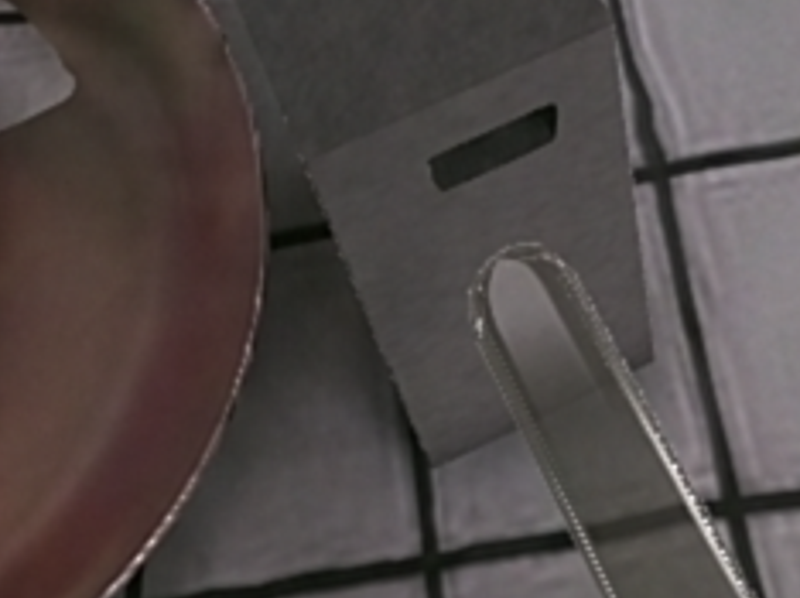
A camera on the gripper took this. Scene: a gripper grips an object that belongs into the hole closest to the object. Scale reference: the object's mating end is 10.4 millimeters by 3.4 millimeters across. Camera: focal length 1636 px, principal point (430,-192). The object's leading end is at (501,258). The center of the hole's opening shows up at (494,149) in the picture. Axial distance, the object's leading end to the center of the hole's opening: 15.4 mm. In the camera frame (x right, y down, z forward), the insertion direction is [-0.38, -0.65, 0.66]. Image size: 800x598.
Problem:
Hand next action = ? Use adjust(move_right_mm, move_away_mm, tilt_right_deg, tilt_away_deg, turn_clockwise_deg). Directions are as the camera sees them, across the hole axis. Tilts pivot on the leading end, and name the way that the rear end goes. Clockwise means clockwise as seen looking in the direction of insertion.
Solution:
adjust(4.1, 9.1, -1, 1, 19)
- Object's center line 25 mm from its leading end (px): (636,513)
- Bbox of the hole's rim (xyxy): [426, 104, 558, 189]
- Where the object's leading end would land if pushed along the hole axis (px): (435,125)
